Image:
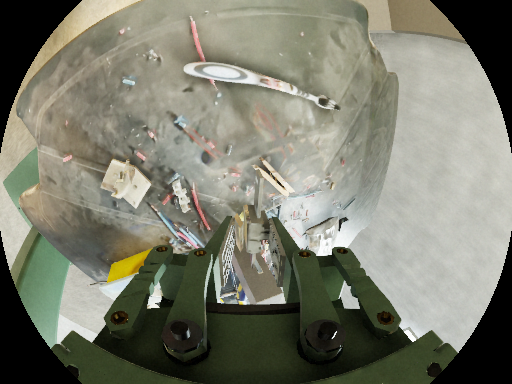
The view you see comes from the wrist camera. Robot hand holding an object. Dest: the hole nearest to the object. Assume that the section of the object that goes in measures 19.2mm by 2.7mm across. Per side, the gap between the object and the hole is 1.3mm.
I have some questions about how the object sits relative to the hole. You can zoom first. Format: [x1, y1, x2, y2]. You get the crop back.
[210, 200, 320, 310]
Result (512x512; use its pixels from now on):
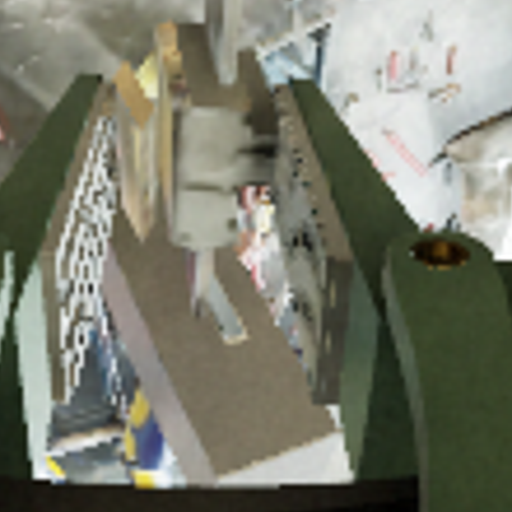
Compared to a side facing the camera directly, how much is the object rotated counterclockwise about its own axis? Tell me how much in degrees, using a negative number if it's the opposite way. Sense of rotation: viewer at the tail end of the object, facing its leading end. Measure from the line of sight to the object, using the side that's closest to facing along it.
12
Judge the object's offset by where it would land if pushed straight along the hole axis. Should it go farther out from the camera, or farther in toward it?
Farther out from the camera, 11.7 mm.
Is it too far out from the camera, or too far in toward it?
Too far in toward the camera, 11.7 mm.
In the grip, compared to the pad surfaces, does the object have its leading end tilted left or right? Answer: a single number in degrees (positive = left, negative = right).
2
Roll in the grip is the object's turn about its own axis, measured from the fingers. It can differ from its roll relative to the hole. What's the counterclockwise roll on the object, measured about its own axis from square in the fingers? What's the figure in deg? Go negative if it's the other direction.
9
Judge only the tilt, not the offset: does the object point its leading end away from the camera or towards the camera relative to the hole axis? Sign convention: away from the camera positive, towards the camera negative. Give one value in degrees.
-6
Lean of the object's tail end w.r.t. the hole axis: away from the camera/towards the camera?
Away
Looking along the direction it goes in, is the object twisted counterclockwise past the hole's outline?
No.
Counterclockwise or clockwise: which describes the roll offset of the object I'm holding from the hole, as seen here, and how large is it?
Clockwise, 14°.
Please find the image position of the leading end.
(194,287)
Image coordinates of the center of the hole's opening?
(217,303)
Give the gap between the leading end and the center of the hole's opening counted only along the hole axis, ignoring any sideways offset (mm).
23.0 mm
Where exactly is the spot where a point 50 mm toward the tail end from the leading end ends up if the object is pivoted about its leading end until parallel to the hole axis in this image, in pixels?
(206,133)
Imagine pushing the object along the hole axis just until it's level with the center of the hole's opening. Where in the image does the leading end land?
(189,339)
